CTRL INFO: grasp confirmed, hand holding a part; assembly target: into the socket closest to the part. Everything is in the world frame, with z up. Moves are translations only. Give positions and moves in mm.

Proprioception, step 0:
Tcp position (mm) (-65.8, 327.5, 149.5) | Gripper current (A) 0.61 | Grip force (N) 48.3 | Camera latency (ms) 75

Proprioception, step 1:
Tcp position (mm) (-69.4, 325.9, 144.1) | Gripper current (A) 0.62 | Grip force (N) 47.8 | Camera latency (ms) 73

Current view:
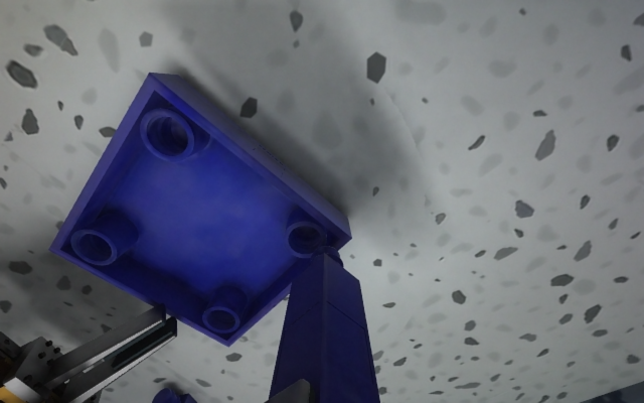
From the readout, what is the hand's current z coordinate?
144.1

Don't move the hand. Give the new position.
(-69.4, 325.9, 144.1)

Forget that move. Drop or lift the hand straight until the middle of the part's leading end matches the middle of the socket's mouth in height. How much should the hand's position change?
(0.0, 0.0, -11.8)
